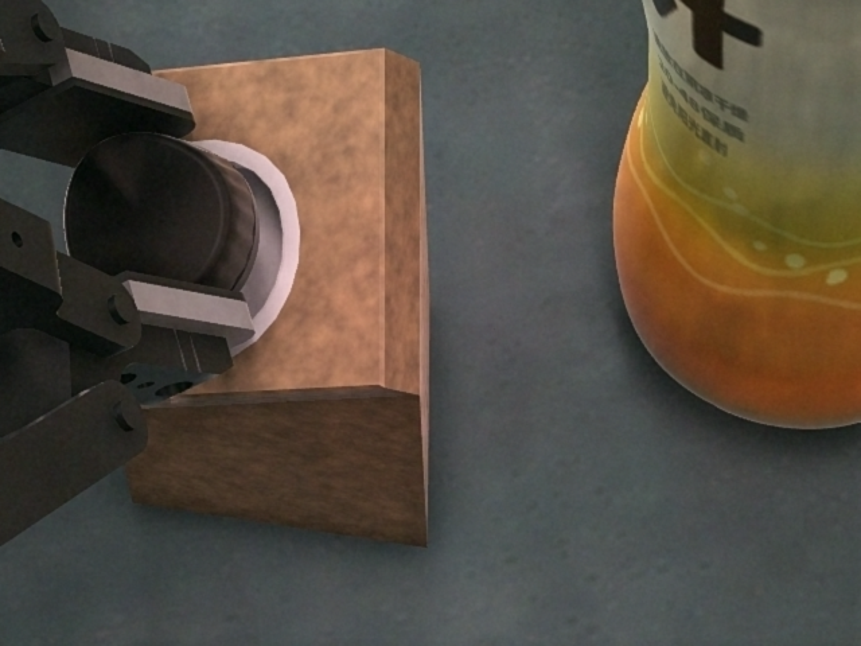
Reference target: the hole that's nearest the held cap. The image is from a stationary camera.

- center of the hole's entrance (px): x=197, y=250
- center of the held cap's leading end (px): x=173, y=238
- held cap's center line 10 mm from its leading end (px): x=154, y=225
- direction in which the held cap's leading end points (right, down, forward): [0.25, 0.18, 0.95]
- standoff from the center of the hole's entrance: 6.1 mm
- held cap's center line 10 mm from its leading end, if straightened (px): x=143, y=229
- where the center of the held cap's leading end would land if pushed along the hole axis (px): x=191, y=242
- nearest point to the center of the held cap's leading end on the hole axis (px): x=180, y=245
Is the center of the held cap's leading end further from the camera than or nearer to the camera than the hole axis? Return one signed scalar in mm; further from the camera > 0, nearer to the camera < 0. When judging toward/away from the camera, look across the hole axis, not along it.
1.6
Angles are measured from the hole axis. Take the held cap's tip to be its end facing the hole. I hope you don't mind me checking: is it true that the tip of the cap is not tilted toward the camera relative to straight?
Yes
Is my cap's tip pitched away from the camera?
Yes.
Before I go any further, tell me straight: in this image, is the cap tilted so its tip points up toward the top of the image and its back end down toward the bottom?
No
